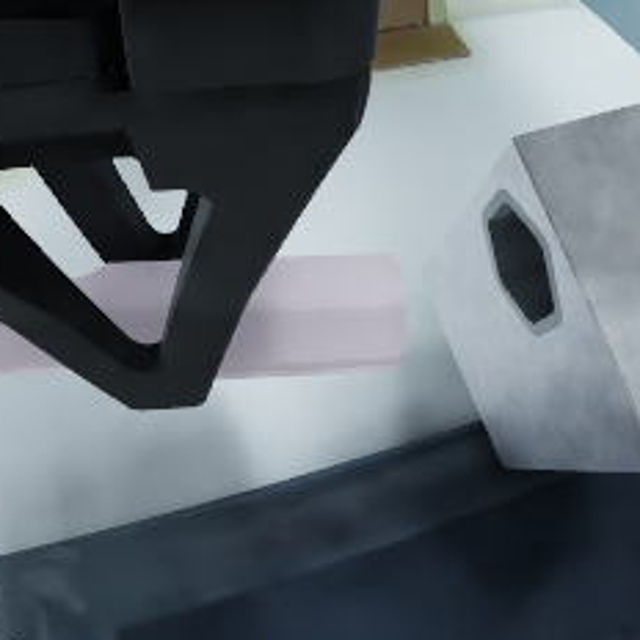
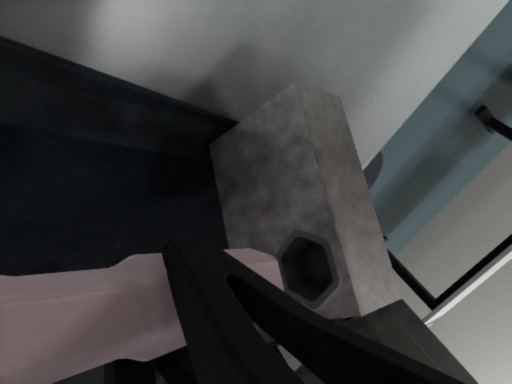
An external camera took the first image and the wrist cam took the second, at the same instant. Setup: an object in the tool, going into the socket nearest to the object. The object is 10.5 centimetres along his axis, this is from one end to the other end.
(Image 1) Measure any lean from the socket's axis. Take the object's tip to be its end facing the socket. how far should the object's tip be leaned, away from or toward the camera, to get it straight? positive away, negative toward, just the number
+2°
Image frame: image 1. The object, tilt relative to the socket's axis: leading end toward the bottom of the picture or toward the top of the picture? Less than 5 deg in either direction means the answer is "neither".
Down
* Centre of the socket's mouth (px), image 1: [519, 264]
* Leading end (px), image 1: [398, 312]
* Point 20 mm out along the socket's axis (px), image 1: [427, 299]
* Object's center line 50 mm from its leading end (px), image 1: [130, 324]
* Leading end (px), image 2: [256, 280]
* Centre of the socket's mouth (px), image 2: [305, 268]
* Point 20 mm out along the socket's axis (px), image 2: [270, 275]
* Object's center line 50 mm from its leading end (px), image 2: [150, 303]
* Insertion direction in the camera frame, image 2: [0.73, 0.01, 0.69]
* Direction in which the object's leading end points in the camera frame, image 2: [0.48, 0.11, 0.87]
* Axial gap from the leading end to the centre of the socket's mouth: 26.4 mm
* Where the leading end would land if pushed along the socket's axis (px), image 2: [304, 269]
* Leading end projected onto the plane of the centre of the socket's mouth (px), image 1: [521, 266]
